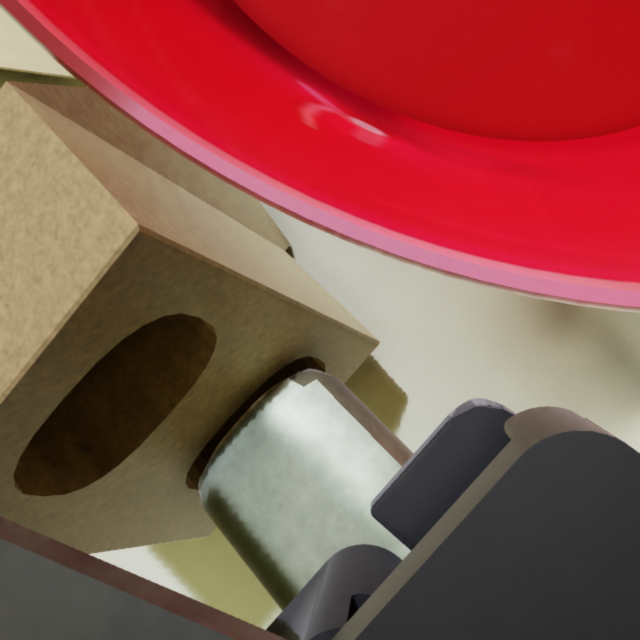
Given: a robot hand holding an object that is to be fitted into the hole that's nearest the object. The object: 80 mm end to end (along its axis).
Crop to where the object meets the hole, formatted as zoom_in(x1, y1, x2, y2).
zoom_in(90, 250, 450, 610)
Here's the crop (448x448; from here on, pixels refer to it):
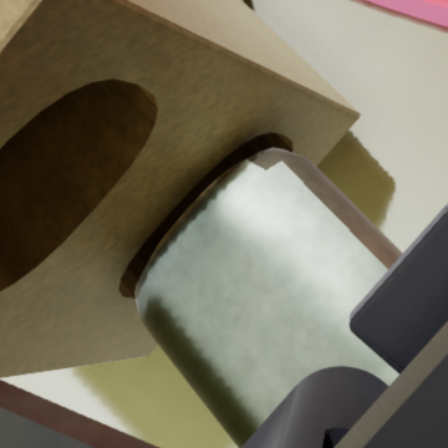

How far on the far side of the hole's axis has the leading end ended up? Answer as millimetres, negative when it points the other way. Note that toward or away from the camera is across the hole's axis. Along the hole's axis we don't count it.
-4.3

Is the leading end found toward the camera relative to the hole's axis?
Yes

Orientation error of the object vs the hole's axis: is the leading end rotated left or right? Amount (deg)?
Left, 1°

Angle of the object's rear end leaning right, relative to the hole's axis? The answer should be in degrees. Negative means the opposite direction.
1
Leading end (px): [206, 216]
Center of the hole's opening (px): [208, 217]
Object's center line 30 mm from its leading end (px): [303, 326]
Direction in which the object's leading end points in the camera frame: [-0.65, -0.63, 0.43]
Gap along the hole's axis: 1.1 mm
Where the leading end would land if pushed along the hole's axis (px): [202, 212]
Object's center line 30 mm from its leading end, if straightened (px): [302, 327]
